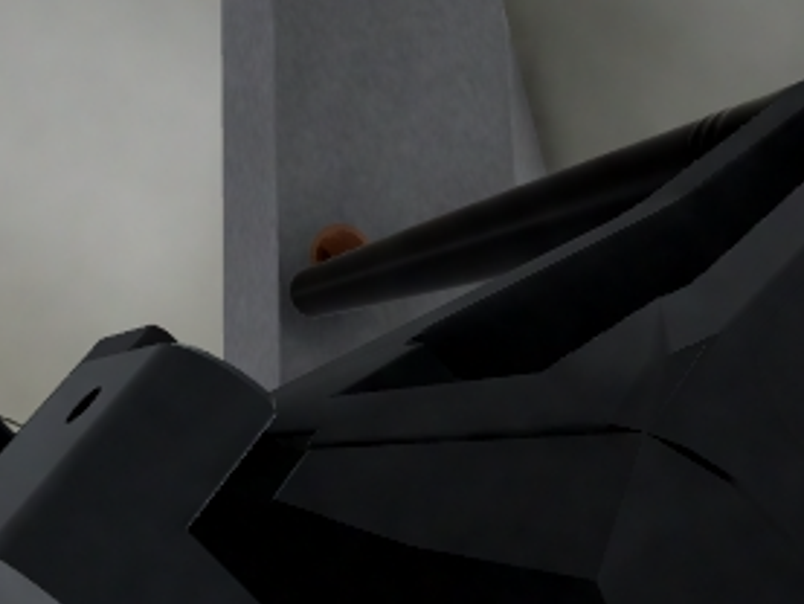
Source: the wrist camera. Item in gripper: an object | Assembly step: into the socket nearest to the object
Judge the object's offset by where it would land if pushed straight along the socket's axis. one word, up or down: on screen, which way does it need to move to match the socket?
up
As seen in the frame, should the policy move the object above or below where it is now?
Above
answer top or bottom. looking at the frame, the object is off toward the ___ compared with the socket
bottom
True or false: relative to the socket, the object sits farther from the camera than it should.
False
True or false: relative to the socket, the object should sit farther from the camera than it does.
True
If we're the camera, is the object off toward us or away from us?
toward us
